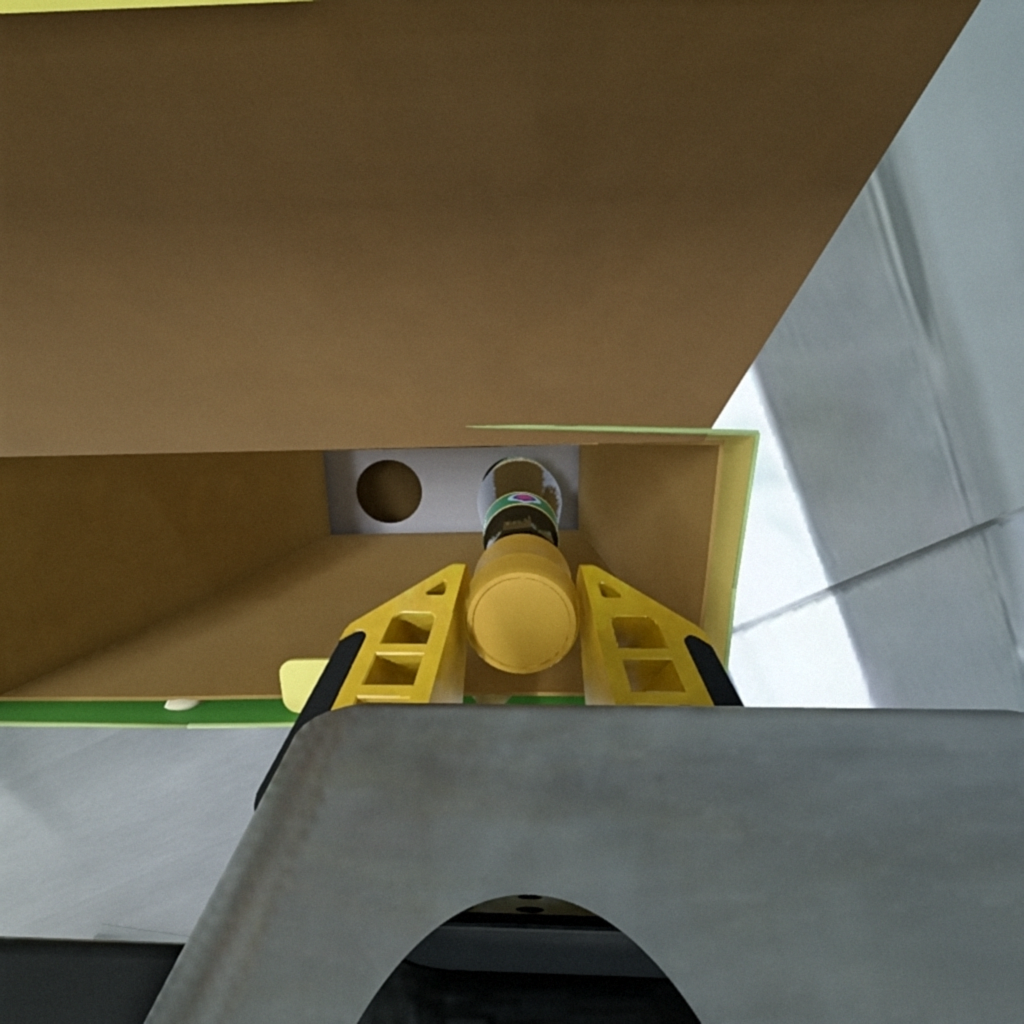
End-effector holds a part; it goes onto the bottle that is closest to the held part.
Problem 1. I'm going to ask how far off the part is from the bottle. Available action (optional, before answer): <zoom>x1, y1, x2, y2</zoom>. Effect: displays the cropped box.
<zoom>450, 470, 630, 650</zoom>
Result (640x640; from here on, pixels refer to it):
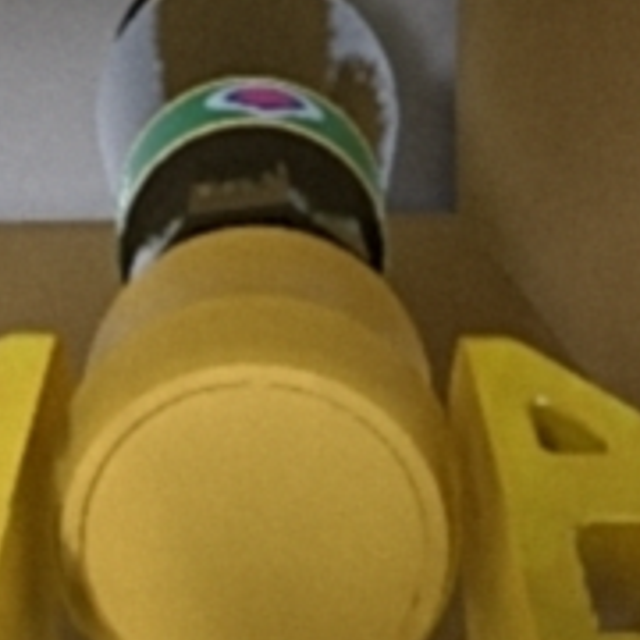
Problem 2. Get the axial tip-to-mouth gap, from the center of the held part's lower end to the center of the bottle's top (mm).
10.9 mm
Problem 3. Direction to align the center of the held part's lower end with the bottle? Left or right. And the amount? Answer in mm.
Left, 0.1 mm
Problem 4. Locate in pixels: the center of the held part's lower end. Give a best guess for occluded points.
(257, 389)
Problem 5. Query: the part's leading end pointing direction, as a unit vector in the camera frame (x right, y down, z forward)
[0.03, -0.19, 0.98]
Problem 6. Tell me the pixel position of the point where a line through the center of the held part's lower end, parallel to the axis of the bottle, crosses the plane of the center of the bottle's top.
(256, 354)
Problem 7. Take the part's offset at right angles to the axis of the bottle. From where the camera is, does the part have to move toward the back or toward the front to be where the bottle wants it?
front
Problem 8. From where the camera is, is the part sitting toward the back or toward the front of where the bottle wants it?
back
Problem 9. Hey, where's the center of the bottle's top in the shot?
(254, 327)
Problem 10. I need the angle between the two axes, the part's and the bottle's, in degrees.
1 degree
